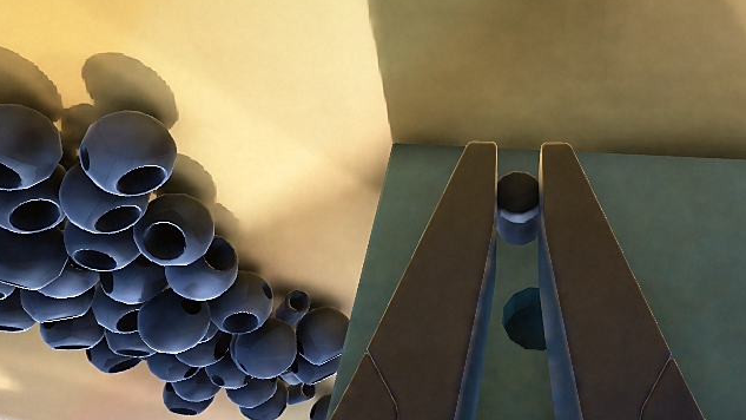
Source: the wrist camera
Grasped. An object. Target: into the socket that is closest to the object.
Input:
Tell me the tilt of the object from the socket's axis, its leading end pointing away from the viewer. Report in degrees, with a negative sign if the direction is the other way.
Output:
+12
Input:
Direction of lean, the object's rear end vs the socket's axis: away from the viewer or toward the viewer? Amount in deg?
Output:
toward, 12°
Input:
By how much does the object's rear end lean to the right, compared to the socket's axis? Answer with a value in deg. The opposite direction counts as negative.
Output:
0
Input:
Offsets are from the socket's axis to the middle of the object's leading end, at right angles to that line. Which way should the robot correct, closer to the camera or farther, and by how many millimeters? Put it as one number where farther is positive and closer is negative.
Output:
-5 mm
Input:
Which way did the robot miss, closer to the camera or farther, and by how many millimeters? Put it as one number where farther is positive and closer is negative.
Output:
+5 mm
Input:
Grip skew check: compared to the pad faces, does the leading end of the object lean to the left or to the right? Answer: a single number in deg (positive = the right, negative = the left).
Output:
+2
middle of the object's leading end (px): [519, 224]
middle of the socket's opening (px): [536, 317]
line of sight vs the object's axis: 22°
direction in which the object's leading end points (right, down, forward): [0.04, 0.44, 0.90]
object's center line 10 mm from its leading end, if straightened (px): [518, 188]
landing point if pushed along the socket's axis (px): [520, 291]
